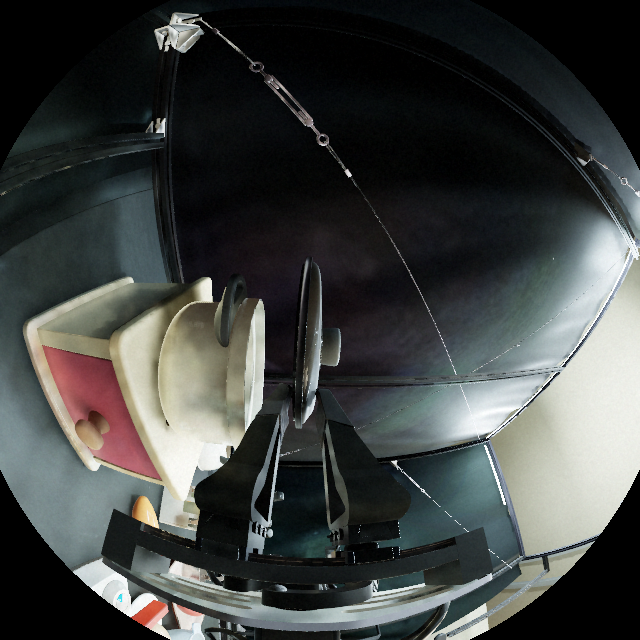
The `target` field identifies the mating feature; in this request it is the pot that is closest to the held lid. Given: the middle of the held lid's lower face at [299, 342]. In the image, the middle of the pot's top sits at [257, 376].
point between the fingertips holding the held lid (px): [303, 388]
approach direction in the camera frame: [-0.99, -0.06, -0.13]
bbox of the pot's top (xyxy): [244, 298, 265, 453]
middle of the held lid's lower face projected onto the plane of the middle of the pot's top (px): [257, 339]
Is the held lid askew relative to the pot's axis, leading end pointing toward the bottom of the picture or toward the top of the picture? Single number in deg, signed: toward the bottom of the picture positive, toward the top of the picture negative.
-1
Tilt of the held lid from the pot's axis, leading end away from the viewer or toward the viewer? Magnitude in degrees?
away, 5 deg
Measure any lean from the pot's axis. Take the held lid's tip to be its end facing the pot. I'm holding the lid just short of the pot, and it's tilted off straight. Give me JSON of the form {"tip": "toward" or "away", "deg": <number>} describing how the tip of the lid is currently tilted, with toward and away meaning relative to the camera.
{"tip": "away", "deg": 5}
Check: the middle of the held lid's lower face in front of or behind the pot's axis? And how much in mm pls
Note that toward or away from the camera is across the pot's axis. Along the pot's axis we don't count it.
Unclear from this view: somewhere between 22 mm in front and 2 mm behind. I'd look again from closer, or from another side.
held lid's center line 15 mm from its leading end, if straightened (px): [319, 343]
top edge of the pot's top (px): [262, 300]
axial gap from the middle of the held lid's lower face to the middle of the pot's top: 30 mm
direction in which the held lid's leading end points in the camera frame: [-1.00, -0.06, -0.04]
